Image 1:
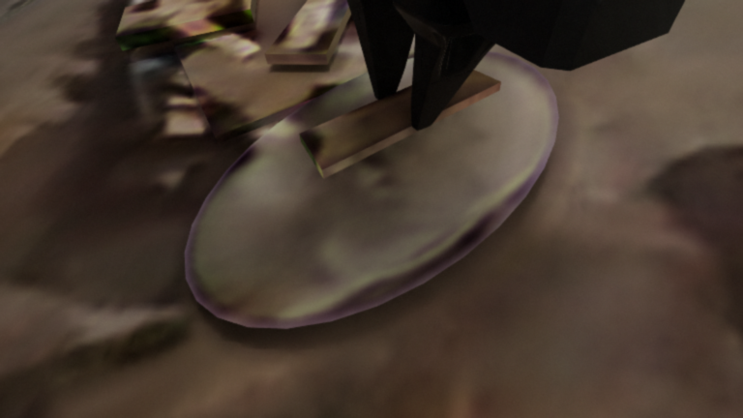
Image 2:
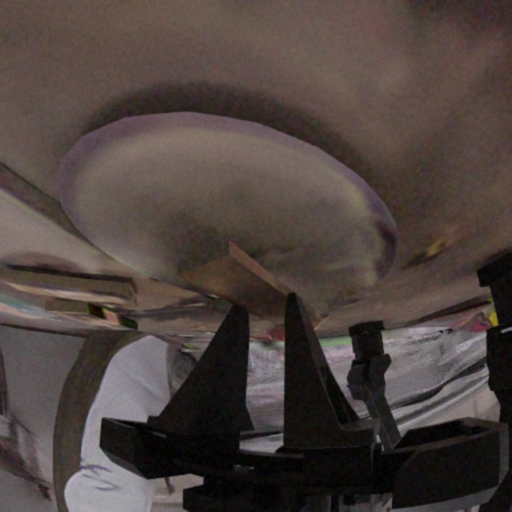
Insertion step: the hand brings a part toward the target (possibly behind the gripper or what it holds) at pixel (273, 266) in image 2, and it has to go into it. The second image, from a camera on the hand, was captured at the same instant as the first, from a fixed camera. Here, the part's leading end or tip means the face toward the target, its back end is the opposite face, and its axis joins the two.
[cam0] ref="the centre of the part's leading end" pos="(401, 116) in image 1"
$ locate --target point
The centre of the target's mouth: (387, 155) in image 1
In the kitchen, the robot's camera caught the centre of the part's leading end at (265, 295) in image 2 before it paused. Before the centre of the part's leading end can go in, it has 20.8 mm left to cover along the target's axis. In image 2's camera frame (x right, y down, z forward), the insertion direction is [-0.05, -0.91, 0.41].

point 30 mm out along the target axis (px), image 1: (383, 112)
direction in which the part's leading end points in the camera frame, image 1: [0.04, 0.67, 0.74]
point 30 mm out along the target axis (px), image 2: (277, 315)
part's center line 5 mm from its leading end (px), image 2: (266, 304)
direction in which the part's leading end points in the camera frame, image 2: [-0.02, -0.89, 0.46]
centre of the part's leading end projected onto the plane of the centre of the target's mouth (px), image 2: (263, 260)
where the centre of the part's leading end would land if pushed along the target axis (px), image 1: (403, 145)
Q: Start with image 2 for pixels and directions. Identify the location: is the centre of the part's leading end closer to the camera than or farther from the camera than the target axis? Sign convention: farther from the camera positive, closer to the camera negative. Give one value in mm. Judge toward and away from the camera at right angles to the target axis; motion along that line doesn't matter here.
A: -10.3
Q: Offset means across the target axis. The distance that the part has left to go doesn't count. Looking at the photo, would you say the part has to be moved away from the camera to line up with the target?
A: Yes
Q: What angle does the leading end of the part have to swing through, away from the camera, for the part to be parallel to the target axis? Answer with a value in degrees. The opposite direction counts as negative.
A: -3
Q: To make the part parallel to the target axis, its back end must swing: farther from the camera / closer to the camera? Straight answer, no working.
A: farther
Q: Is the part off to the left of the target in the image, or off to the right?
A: It's off to the left.
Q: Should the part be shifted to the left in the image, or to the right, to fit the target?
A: It should be shifted to the right.
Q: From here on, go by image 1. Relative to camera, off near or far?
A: Far
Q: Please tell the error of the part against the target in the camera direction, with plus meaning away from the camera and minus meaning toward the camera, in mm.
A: +7.2 mm
